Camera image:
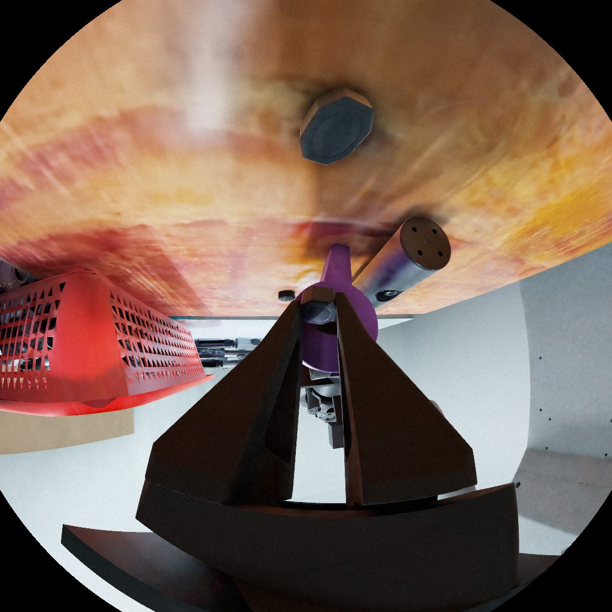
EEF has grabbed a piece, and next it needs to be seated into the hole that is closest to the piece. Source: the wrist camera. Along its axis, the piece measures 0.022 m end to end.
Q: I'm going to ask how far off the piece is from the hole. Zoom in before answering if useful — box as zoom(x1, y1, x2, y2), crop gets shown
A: zoom(270, 240, 380, 350)
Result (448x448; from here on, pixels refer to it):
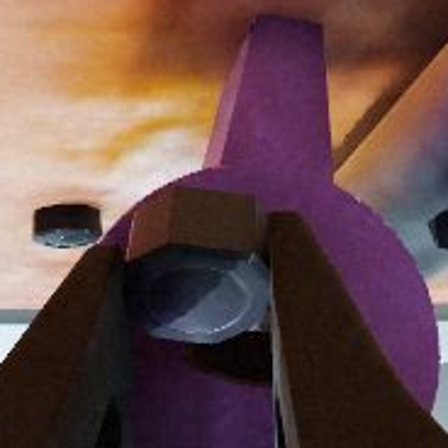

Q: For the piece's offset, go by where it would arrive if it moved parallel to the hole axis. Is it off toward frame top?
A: Yes

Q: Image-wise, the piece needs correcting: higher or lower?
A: Lower

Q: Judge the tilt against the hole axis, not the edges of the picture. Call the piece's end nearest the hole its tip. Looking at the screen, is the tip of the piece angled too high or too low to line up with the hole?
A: Too low

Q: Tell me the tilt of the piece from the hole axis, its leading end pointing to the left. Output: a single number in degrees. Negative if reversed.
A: -1
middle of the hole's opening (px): (262, 346)
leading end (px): (185, 315)
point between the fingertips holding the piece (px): (198, 272)
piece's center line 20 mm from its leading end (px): (210, 231)
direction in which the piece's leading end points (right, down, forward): [-0.08, 0.42, 0.90]
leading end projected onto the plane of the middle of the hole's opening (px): (180, 321)
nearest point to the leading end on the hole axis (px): (269, 341)
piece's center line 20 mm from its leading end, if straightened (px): (215, 276)
